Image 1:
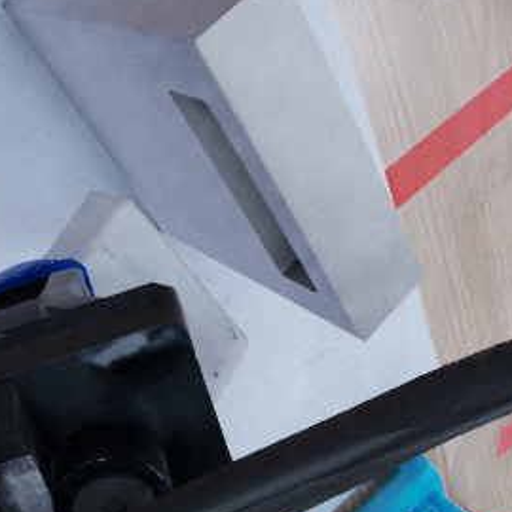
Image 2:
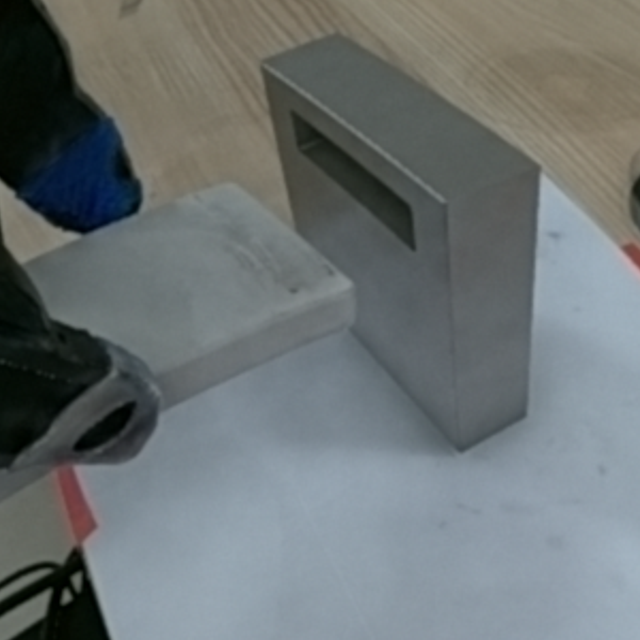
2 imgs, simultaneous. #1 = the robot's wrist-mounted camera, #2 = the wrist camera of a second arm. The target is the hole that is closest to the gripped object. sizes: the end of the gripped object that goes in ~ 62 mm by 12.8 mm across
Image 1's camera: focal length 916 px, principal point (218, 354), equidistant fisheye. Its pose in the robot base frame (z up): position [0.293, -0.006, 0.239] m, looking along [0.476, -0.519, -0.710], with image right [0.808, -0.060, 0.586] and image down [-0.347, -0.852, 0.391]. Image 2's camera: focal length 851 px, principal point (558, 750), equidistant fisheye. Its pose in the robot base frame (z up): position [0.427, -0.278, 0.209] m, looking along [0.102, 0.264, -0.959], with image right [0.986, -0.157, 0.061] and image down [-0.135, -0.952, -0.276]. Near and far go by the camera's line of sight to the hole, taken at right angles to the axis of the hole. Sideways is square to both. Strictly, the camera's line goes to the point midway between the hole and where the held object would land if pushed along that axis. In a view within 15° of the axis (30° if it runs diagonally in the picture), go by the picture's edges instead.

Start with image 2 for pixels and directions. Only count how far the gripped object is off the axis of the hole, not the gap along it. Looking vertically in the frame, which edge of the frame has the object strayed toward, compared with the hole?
The bottom edge
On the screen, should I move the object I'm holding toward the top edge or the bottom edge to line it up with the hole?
top
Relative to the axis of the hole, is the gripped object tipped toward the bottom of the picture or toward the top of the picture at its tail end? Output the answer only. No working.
up
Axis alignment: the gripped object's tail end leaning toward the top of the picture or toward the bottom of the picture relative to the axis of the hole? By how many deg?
up, 7°
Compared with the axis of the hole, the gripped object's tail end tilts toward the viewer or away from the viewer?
toward
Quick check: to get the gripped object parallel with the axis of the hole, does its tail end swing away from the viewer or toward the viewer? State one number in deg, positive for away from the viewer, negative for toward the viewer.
+11
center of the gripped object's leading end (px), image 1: (180, 268)
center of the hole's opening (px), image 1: (248, 198)
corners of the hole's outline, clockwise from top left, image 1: (166, 88), (206, 101), (320, 295), (281, 275)
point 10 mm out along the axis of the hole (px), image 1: (219, 226)
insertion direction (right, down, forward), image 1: [0.68, -0.71, 0.17]
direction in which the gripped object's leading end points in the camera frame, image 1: [0.51, -0.82, 0.27]
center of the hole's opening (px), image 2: (348, 173)
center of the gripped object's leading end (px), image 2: (293, 245)
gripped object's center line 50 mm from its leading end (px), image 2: (109, 320)
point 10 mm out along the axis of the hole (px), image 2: (313, 189)
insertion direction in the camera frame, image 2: [0.79, -0.57, 0.21]
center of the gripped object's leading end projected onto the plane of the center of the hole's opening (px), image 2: (365, 211)
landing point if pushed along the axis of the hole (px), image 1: (239, 209)
